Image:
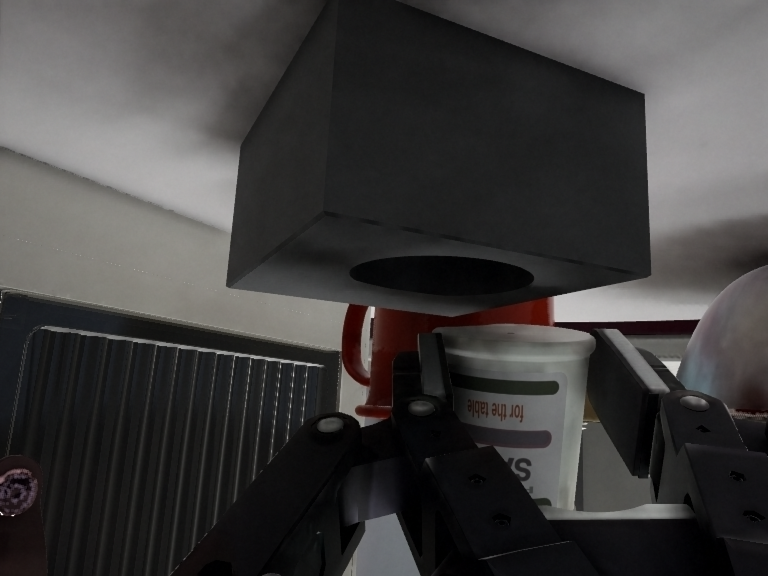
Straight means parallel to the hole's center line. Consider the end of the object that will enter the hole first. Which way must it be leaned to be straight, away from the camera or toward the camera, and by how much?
Away from the camera, 15°
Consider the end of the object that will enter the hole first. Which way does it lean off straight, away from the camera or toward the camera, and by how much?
Toward the camera, 15°
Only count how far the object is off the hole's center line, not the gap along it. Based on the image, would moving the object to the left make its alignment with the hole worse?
No
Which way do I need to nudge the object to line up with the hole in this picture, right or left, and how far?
Left, 18.8 mm
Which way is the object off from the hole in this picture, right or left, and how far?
Right, 18.8 mm
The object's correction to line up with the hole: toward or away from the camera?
Toward
